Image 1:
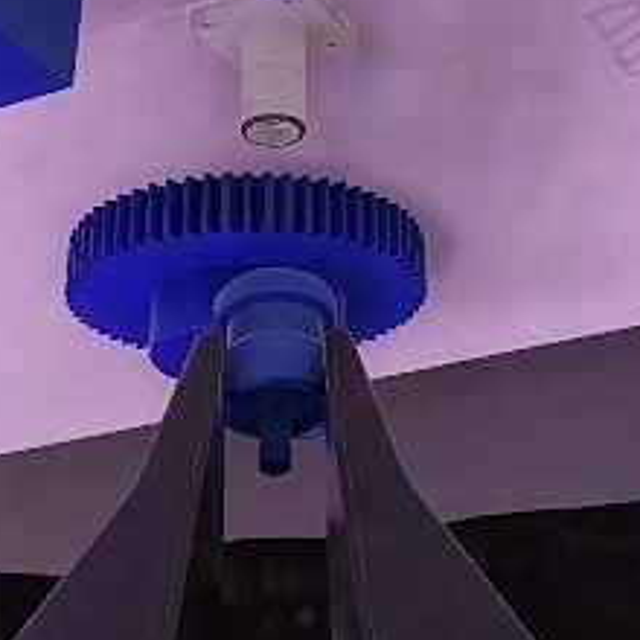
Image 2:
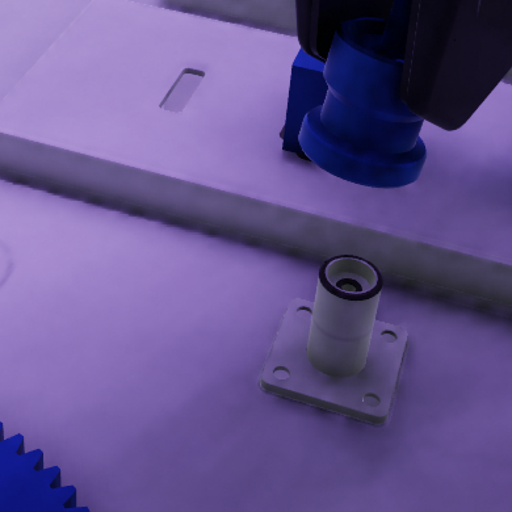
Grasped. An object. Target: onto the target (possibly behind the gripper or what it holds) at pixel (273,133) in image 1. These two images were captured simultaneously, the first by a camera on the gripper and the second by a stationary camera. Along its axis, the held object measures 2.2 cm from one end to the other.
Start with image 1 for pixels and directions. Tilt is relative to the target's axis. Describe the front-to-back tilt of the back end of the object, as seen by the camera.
Leaning toward the camera

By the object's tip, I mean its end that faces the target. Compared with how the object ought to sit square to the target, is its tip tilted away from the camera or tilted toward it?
Away from the camera

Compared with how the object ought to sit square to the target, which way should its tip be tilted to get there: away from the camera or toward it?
Toward it

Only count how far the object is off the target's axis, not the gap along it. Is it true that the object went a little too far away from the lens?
Yes

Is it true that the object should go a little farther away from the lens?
No
